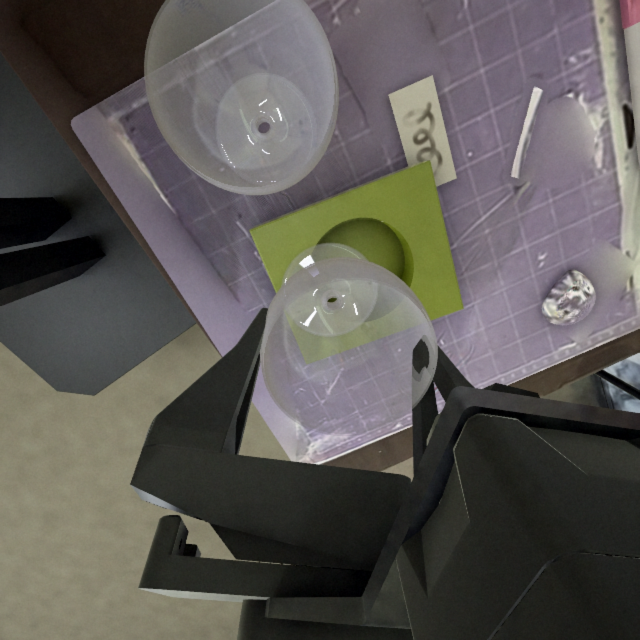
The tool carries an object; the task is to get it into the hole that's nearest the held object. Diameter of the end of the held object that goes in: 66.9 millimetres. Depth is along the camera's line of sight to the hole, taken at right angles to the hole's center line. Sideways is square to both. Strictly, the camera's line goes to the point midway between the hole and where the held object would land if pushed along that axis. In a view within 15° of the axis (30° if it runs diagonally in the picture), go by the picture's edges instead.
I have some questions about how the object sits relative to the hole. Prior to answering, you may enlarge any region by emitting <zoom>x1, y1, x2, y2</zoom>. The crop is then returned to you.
<zoom>210, 140, 460, 390</zoom>
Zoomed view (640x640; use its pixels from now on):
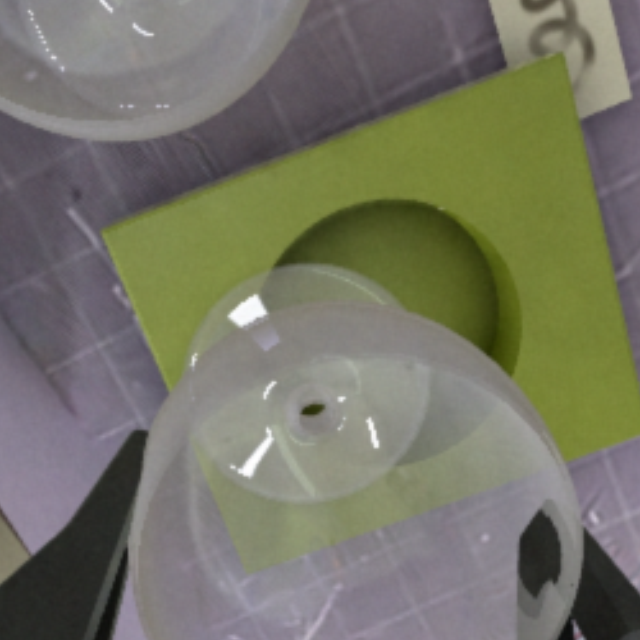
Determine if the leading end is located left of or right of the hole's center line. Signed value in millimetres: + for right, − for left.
-24.9
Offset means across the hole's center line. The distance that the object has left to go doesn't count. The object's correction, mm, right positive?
24.9 mm
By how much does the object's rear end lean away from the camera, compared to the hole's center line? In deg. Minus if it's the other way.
+1
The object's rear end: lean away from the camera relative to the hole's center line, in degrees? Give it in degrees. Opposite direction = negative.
+1
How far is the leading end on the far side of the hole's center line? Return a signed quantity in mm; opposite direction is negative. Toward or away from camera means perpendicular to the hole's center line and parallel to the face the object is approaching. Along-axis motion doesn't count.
+1.3
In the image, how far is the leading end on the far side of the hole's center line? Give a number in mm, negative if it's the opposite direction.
+1.3
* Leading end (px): (306, 388)
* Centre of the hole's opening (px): (387, 340)
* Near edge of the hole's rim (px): (326, 216)
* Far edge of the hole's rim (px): (442, 452)
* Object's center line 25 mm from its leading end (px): (315, 416)
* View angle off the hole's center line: 16°
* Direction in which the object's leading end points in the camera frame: [-0.06, -0.36, 0.93]
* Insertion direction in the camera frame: [-0.06, -0.34, 0.94]
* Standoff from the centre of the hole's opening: 0.3 mm
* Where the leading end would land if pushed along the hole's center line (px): (306, 387)
